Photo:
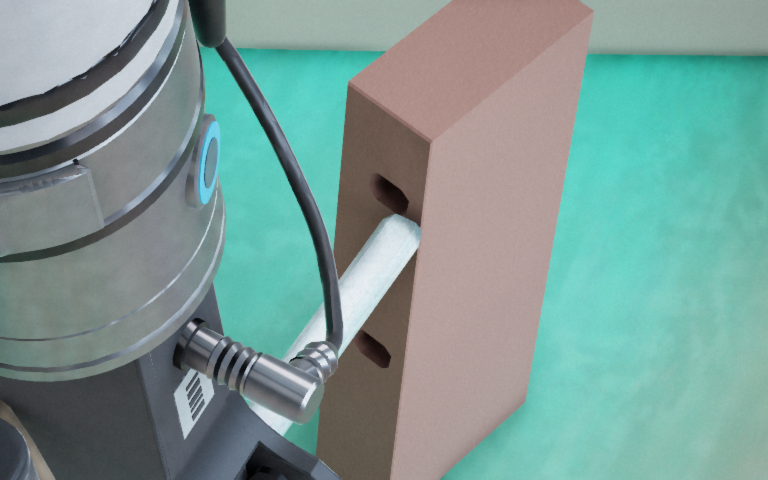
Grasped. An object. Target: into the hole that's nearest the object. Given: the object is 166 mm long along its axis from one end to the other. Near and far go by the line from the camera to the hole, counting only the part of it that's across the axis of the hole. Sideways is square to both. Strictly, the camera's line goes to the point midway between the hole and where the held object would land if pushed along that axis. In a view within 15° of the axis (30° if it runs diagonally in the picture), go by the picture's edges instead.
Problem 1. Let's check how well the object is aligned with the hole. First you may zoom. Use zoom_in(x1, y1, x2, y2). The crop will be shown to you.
zoom_in(290, 110, 530, 350)
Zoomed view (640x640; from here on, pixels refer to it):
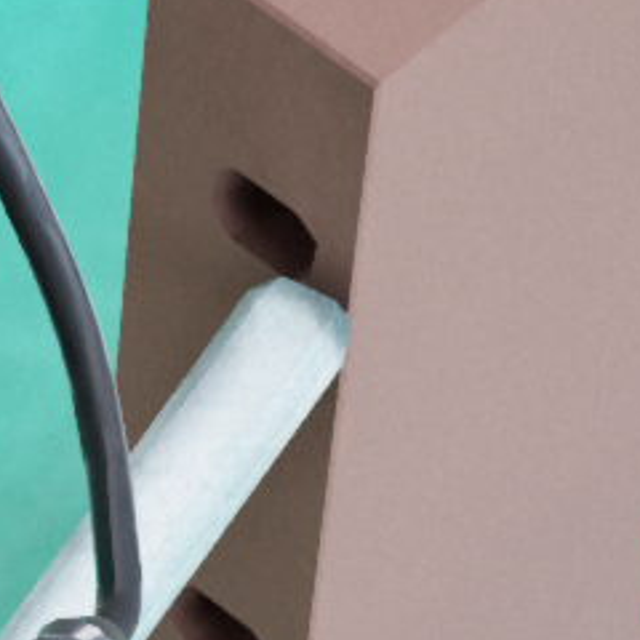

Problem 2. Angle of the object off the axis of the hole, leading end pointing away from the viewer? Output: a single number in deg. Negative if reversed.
4

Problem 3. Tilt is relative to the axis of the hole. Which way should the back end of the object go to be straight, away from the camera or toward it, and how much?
Away from the camera, 4 degrees.

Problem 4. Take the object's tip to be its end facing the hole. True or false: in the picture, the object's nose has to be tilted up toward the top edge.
False

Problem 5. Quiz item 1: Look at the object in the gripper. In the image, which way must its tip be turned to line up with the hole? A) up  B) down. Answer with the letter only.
B
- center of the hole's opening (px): (263, 225)
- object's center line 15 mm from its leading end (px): (221, 432)
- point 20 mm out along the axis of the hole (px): (105, 354)
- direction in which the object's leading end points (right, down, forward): [0.49, -0.68, 0.55]
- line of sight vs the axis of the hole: 59°
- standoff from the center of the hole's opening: 1 mm
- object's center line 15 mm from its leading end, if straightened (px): (190, 410)
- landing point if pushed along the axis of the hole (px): (319, 303)
